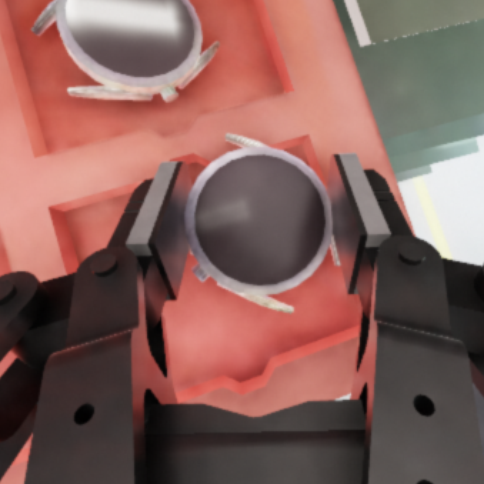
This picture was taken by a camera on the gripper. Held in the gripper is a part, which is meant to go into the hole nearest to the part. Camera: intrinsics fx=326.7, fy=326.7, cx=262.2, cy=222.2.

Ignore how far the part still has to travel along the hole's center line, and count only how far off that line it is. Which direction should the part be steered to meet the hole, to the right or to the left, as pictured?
It should be steered to the left.

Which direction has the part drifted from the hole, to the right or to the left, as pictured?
It has drifted to the right.

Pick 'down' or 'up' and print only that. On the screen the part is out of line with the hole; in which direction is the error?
up

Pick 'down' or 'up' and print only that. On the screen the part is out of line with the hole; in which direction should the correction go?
down
